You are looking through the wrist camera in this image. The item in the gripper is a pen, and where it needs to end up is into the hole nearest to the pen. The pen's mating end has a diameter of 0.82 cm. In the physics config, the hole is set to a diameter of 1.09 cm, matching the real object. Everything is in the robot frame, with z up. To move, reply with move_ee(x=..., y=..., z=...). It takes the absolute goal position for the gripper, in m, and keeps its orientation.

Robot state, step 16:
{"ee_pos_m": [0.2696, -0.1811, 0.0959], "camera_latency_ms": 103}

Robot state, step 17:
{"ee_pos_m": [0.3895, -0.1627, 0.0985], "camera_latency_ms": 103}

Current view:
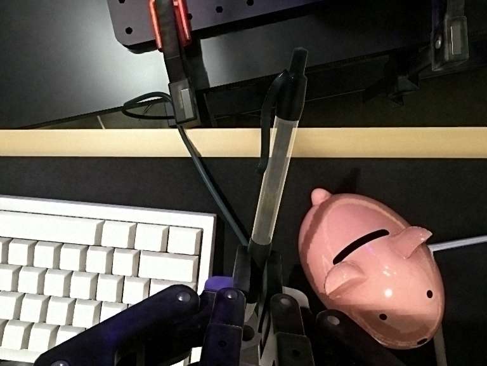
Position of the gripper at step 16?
[0.2696, -0.1811, 0.0959]
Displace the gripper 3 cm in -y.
move_ee(x=0.3895, y=-0.1927, z=0.0985)
